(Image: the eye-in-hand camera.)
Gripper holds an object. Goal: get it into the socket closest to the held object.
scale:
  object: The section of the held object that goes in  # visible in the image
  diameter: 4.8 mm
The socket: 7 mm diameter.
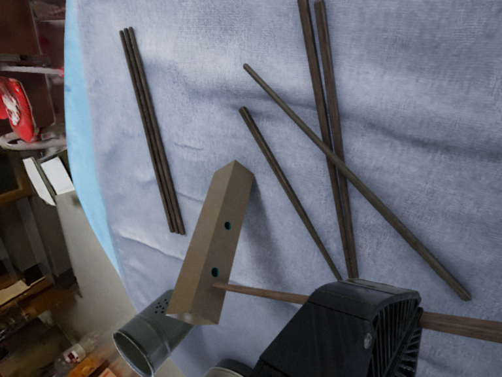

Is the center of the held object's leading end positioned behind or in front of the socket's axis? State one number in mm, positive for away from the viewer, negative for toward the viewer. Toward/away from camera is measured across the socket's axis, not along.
-5.3
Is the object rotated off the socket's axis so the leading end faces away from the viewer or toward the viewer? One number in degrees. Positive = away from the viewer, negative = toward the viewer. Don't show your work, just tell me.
-5
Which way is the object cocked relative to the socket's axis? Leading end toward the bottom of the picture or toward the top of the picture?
up
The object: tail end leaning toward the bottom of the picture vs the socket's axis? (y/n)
yes
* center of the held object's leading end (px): (214, 285)
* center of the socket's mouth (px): (215, 272)
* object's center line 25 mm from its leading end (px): (240, 289)
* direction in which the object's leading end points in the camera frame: [-0.77, 0.10, 0.63]
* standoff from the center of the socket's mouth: 3.9 mm
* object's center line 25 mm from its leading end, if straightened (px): (236, 281)
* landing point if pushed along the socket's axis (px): (211, 285)
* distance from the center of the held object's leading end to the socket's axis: 10.3 mm
